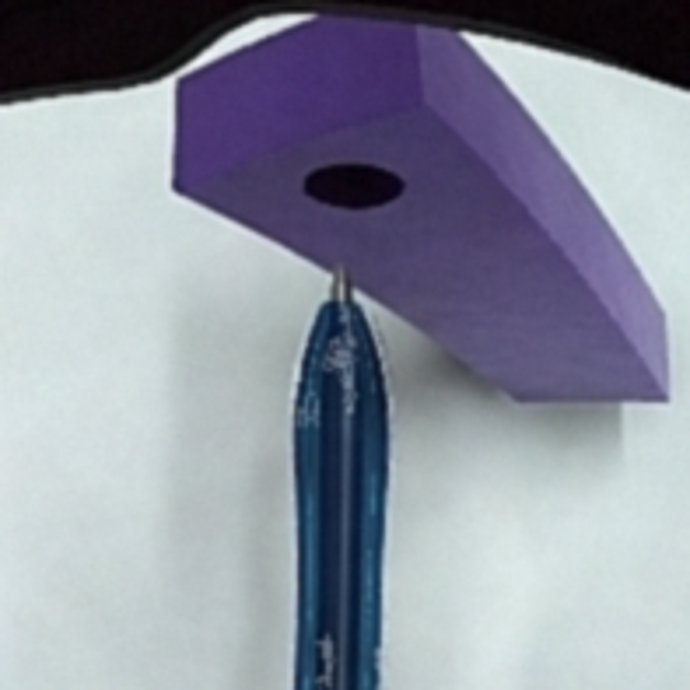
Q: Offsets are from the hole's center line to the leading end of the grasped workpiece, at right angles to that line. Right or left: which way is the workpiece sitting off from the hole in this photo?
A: left
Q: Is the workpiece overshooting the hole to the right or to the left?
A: left
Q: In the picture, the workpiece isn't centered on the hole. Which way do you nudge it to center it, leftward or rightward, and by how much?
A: Rightward, 1.6 mm
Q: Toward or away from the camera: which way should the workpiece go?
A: Away from the camera
